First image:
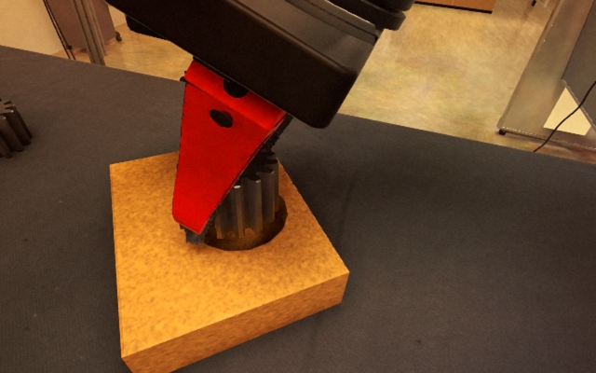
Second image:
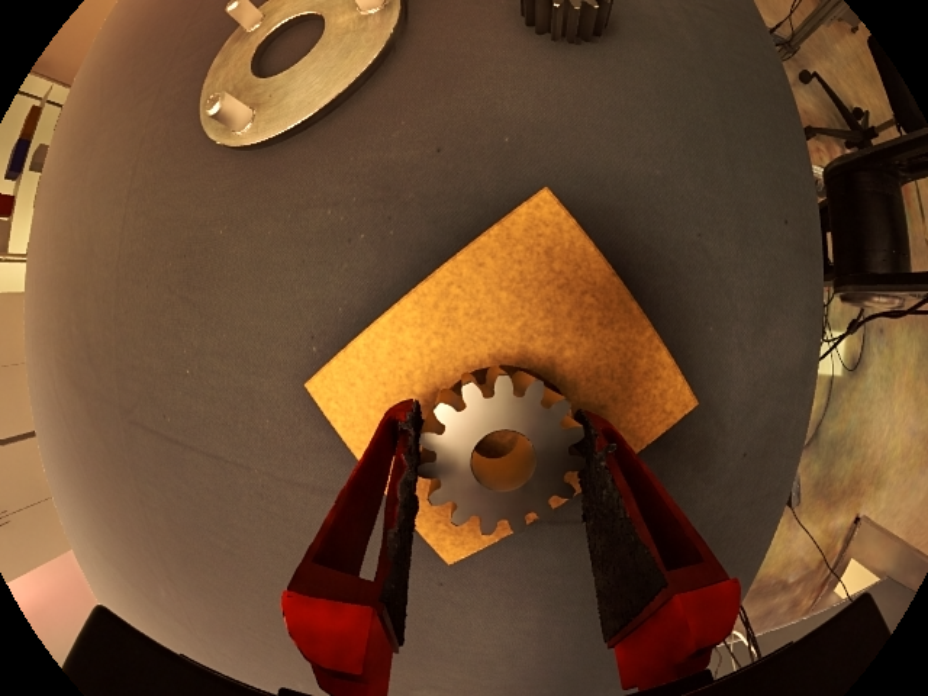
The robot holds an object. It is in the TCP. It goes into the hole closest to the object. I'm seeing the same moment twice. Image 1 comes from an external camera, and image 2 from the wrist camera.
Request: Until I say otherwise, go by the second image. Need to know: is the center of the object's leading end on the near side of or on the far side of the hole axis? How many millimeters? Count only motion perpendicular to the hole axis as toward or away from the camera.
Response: 1.4 mm to the near side
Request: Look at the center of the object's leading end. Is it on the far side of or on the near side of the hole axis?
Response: near side
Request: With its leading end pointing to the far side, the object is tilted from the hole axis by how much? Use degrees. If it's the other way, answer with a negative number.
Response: 5
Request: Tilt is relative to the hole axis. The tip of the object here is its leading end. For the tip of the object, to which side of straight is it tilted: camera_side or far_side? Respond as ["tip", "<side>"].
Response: ["tip", "far_side"]
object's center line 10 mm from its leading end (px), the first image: (231, 190)
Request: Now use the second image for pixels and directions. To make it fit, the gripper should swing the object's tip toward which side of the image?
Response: Right
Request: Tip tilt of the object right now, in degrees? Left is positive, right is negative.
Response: +9°
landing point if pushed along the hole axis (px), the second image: (494, 430)
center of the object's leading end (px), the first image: (233, 209)
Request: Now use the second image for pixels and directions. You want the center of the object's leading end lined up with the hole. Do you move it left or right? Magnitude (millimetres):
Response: 2.9 mm right
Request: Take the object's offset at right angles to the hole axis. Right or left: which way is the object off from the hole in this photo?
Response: It's off to the left.
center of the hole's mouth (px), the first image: (239, 212)
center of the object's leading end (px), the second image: (493, 434)
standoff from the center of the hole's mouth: 4.3 mm
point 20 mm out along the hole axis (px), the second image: (499, 460)
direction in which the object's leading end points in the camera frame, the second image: [-0.01, -0.02, 1.00]
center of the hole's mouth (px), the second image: (503, 435)
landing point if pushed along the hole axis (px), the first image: (233, 215)
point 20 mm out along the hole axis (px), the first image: (236, 180)
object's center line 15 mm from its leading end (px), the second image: (499, 449)
